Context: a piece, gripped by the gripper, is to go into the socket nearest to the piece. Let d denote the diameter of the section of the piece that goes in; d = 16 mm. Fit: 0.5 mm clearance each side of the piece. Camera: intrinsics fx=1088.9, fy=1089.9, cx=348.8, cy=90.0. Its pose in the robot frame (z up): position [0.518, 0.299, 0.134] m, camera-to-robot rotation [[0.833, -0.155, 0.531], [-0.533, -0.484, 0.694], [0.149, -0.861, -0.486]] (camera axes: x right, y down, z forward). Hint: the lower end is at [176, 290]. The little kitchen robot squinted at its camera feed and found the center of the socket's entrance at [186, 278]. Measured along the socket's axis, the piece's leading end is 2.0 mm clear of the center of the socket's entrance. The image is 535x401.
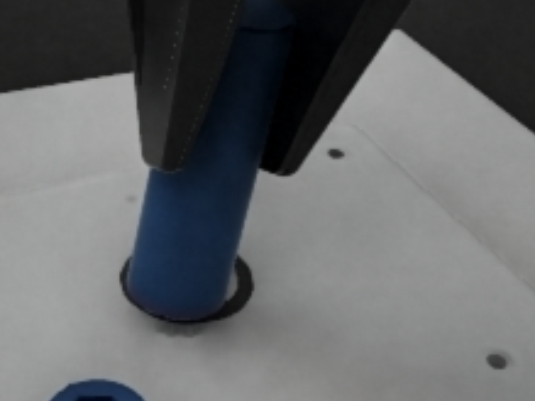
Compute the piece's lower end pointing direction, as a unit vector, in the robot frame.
[-0.14, -0.02, -0.99]
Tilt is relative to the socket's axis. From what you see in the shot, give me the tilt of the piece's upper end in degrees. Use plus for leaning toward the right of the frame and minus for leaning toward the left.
6°
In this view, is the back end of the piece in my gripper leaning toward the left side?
No
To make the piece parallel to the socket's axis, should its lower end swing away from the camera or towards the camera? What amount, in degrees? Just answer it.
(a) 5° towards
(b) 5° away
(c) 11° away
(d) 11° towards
b
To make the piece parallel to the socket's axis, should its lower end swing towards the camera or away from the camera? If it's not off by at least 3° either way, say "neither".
away
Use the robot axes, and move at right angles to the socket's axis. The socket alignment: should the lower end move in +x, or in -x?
+x
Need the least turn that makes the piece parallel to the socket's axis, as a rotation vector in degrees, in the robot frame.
[1, -8, 0]
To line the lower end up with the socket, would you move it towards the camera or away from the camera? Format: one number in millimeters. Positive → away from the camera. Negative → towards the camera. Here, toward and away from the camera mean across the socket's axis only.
5.7
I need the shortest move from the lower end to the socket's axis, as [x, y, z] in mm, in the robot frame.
[4.1, 4.3, 0.0]
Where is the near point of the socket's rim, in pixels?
[183, 313]
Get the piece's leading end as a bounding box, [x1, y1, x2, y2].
[125, 261, 225, 322]
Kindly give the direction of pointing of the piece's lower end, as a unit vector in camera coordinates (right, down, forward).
[-0.25, 0.88, 0.39]
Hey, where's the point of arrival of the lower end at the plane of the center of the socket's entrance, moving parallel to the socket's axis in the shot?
[175, 300]
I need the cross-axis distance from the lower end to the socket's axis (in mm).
5.9
